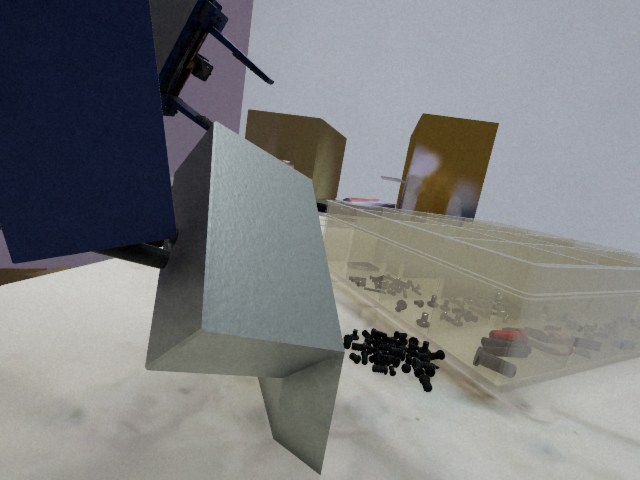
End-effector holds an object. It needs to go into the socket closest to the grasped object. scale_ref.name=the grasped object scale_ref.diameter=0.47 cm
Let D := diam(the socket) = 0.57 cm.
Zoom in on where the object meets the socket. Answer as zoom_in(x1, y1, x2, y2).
zoom_in(90, 200, 210, 320)
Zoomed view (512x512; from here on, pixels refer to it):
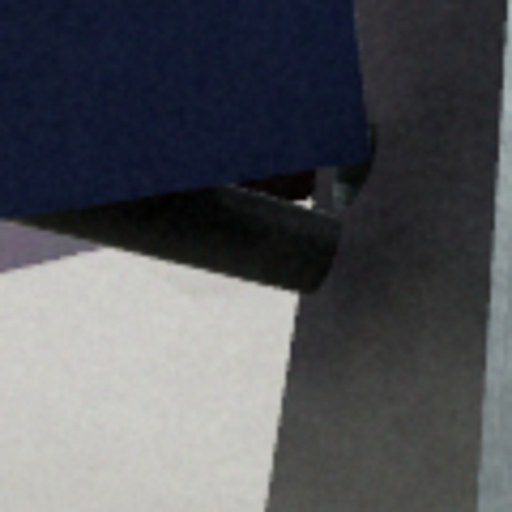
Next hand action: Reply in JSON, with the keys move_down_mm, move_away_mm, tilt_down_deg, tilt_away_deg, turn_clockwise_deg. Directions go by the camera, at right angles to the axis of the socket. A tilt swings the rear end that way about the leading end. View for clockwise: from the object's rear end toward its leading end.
{"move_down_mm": -5.5, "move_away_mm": 5.3, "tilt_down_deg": -1, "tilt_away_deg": 1, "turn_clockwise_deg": 0}
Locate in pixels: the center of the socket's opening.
(355, 166)
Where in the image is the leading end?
(320, 255)
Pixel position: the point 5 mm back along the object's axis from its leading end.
(227, 230)
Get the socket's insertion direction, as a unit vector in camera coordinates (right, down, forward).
[0.70, 0.32, 0.64]
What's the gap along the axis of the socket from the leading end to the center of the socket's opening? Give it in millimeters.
1.7 mm
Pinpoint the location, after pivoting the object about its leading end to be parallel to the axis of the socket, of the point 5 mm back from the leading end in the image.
(227, 229)
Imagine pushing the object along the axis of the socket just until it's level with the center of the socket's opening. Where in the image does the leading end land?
(349, 263)
